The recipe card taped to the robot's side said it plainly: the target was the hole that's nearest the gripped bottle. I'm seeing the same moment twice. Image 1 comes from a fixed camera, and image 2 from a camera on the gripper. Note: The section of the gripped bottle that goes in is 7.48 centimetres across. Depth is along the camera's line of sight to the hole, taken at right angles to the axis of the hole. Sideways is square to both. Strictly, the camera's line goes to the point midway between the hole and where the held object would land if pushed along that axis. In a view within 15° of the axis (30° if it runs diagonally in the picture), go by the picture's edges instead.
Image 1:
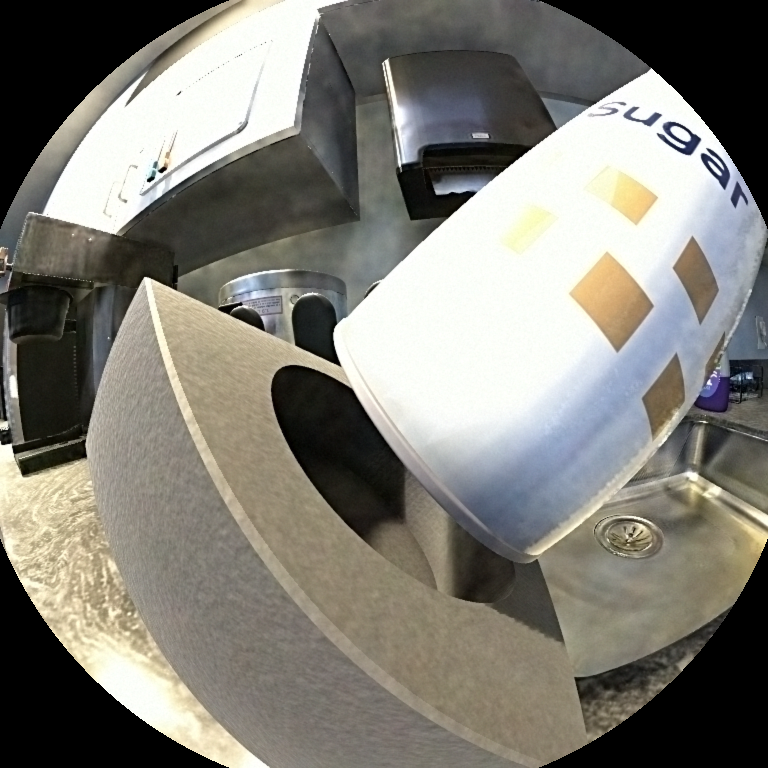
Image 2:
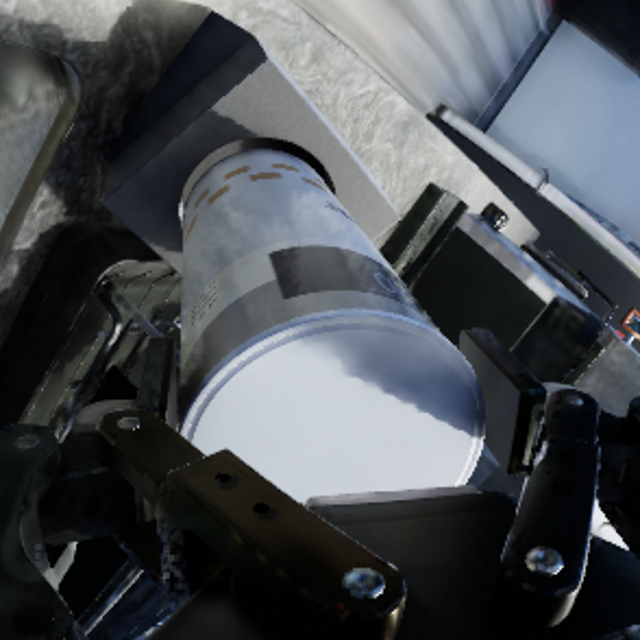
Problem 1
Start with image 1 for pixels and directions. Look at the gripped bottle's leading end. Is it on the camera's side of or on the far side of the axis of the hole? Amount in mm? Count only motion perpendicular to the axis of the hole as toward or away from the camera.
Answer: far side, 1 mm

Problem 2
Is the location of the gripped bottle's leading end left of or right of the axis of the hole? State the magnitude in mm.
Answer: right, 1 mm

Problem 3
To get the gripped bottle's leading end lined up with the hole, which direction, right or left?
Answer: left

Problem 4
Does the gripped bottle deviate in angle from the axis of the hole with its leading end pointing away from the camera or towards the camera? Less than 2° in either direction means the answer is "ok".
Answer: away
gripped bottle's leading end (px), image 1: (449, 431)
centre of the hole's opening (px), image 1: (408, 467)
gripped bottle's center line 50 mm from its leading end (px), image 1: (586, 298)
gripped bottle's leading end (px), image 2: (259, 224)
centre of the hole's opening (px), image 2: (259, 212)
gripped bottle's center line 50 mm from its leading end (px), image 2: (272, 262)
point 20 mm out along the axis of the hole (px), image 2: (263, 230)
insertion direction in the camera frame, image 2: [-0.05, -0.56, 0.83]
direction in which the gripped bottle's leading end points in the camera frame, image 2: [-0.04, -0.41, 0.91]
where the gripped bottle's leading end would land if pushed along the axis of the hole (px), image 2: (256, 212)
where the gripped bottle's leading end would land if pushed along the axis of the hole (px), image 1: (411, 470)
